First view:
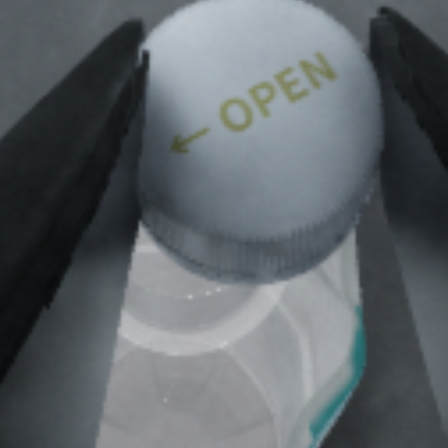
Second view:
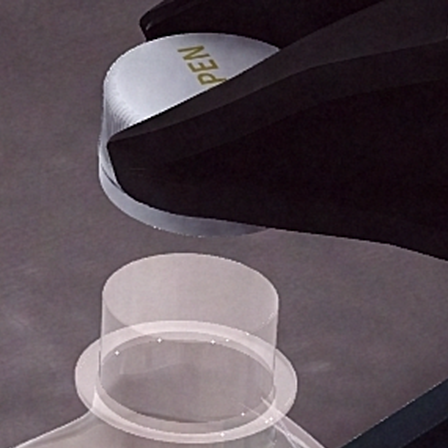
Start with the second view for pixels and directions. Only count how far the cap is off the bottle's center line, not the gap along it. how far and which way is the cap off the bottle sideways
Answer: 1 mm right

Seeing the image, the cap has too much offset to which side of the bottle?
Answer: The right

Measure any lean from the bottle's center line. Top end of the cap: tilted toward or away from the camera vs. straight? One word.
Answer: toward

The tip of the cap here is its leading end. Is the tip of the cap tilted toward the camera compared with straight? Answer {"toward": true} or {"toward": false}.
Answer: {"toward": false}

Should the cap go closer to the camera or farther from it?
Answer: Closer
